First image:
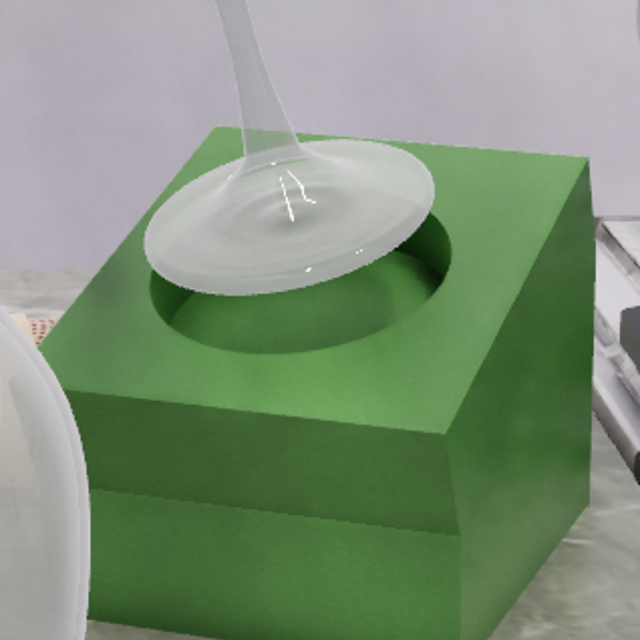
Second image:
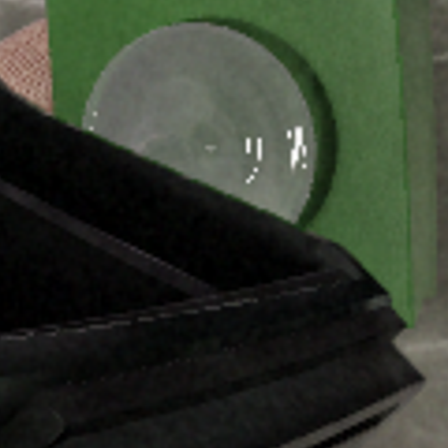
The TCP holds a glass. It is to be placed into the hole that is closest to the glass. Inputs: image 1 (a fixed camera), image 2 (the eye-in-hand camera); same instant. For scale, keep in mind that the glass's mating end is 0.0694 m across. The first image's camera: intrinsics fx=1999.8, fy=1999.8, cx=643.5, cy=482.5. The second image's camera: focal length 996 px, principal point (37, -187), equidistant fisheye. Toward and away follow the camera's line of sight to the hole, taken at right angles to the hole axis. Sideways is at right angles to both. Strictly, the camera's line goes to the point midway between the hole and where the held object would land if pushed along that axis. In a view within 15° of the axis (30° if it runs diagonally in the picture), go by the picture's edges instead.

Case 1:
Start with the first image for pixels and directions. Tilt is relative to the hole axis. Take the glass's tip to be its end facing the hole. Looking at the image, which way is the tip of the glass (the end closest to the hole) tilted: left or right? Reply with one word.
right
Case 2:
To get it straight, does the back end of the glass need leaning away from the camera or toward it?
Toward the camera
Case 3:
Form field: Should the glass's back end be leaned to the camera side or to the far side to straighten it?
The back end should be leaned 5° to the camera side.
